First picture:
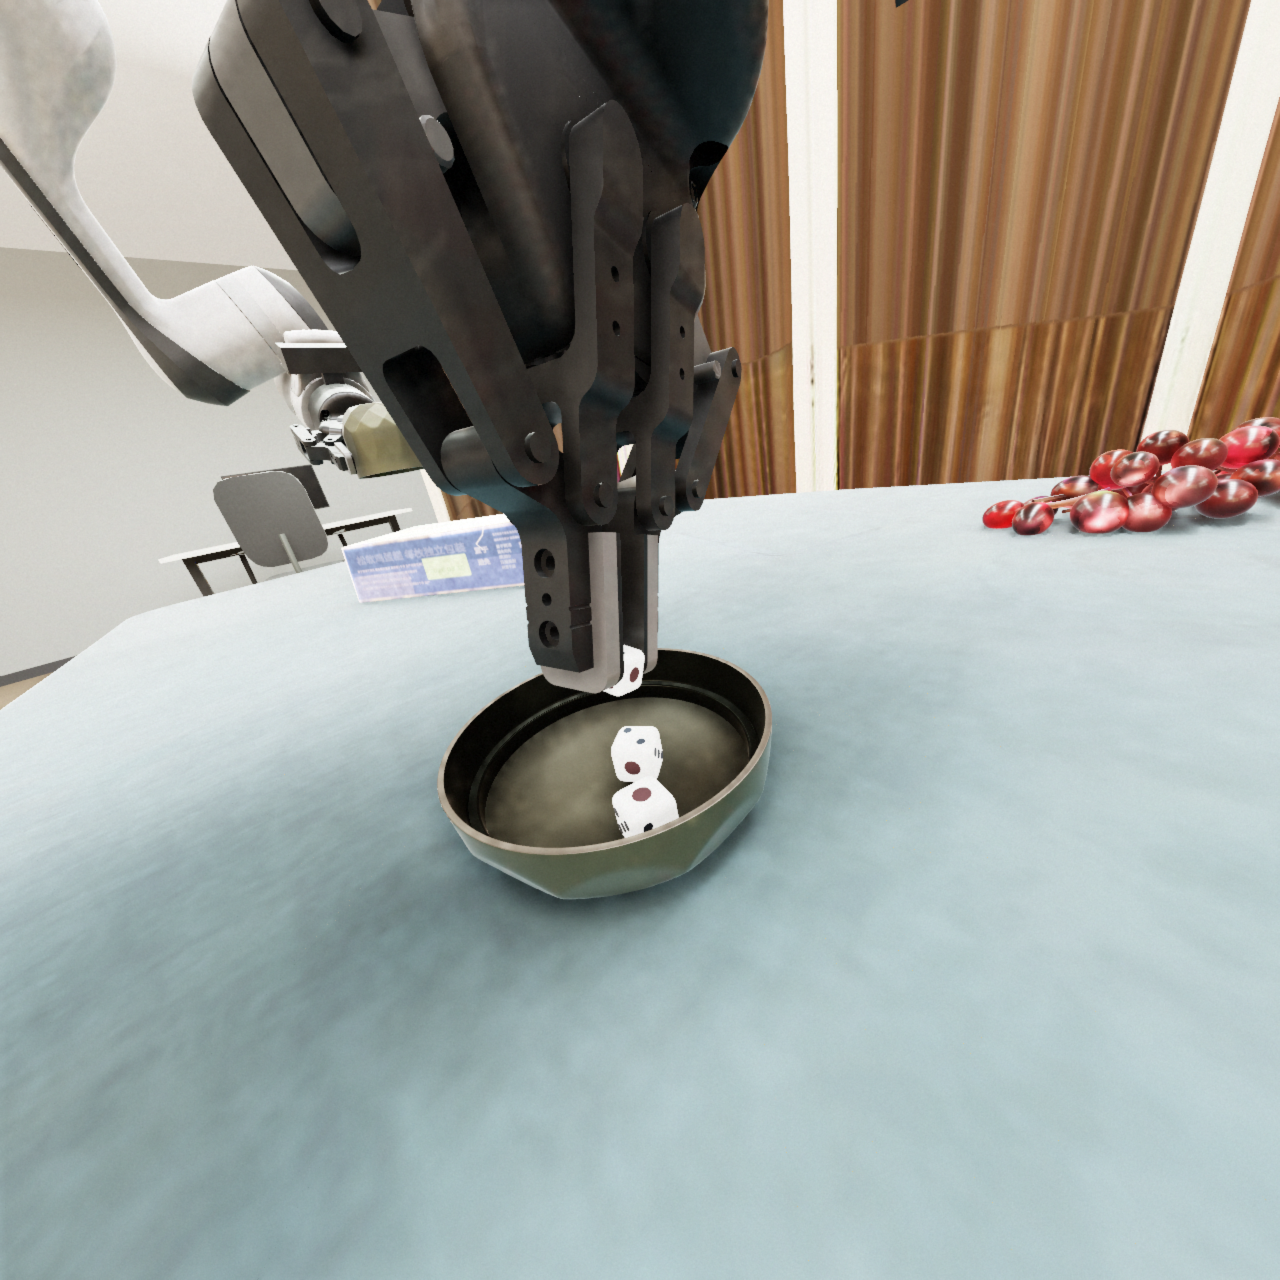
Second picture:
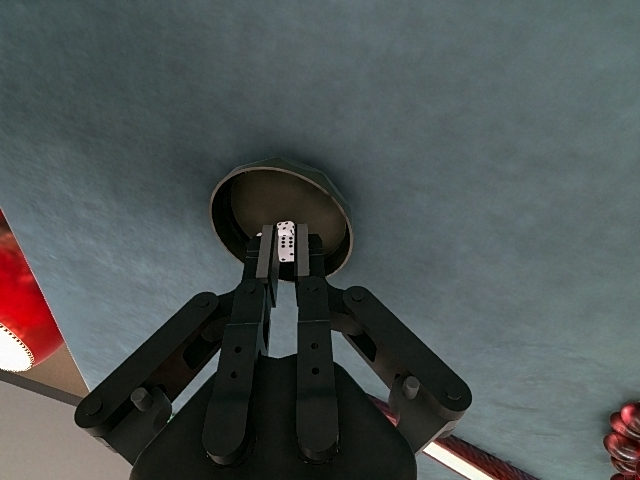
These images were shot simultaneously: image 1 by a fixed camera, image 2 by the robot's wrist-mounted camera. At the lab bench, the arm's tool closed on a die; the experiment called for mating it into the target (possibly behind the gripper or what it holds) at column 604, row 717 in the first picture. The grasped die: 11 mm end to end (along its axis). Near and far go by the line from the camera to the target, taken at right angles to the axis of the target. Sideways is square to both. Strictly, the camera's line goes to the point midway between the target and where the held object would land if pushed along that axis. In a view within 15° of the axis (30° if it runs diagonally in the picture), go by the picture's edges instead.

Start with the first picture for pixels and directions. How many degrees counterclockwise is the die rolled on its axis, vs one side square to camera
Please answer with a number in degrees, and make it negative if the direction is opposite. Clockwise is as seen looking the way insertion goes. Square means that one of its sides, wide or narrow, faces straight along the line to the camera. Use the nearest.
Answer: -35

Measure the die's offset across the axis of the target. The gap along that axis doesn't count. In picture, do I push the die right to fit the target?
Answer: No

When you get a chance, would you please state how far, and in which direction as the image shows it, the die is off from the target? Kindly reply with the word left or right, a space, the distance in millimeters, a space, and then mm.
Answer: right 4 mm

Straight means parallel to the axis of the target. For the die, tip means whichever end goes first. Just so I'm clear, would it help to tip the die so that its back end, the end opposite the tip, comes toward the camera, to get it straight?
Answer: Yes

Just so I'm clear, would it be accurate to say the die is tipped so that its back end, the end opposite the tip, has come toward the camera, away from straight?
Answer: No

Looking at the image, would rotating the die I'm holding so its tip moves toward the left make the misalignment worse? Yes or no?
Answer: Yes

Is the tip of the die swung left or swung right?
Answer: It's swung left.

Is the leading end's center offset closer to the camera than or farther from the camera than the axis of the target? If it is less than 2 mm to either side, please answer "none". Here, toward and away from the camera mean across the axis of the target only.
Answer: farther

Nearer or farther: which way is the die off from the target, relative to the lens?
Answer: Farther
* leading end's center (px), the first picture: (615, 688)
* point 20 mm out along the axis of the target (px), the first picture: (587, 647)
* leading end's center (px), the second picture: (287, 240)
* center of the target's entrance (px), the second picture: (279, 232)
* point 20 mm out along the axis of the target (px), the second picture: (267, 257)
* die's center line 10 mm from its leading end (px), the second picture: (287, 255)
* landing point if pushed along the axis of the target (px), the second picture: (290, 234)
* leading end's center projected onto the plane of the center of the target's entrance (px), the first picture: (618, 704)
